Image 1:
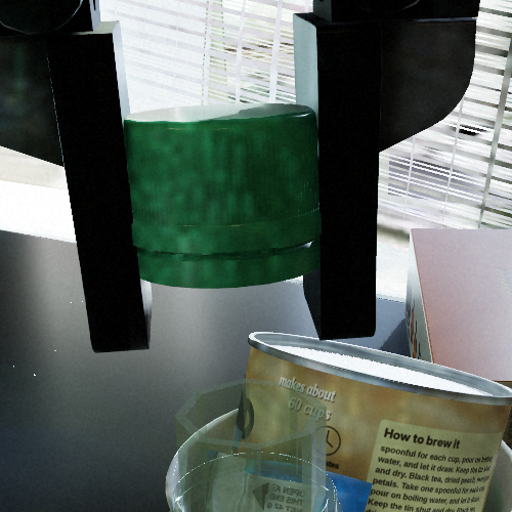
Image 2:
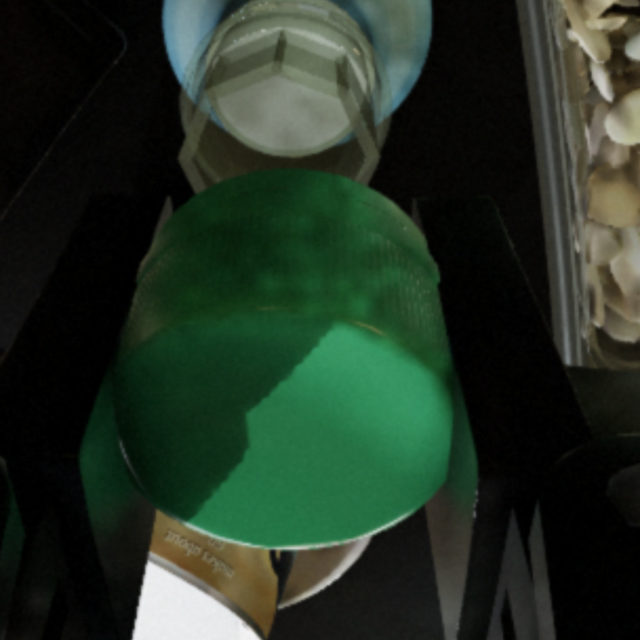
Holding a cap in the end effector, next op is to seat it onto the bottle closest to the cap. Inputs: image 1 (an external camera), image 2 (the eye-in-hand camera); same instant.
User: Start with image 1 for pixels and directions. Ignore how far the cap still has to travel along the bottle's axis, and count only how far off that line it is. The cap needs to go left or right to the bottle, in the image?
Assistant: Right

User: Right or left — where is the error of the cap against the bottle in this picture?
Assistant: Left

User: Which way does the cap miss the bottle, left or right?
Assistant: left

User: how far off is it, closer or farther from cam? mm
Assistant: farther, 5 mm

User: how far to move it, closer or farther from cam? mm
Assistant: closer, 5 mm

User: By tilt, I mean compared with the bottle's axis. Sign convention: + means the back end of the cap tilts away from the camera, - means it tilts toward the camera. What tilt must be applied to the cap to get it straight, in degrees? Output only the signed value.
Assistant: -6

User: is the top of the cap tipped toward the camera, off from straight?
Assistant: no

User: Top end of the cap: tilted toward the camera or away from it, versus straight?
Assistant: Away
